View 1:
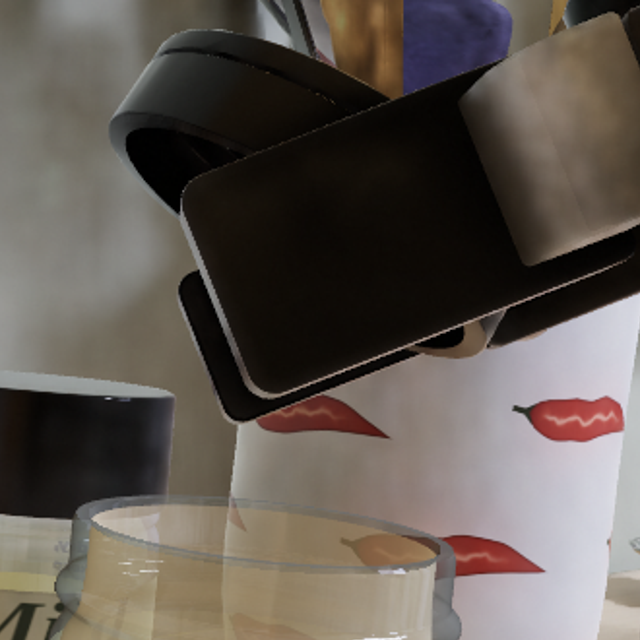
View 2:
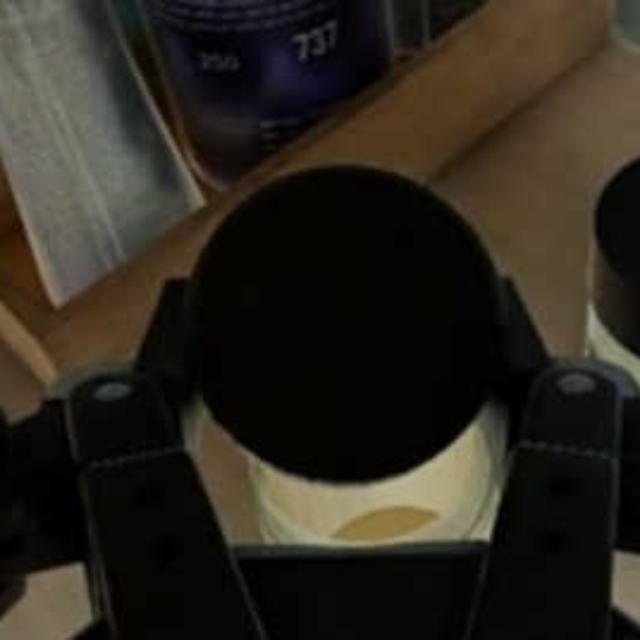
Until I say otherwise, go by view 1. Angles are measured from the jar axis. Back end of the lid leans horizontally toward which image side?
Right

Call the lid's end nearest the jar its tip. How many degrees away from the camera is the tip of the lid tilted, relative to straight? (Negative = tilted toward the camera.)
-12°

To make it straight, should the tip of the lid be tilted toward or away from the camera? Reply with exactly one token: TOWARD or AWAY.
AWAY
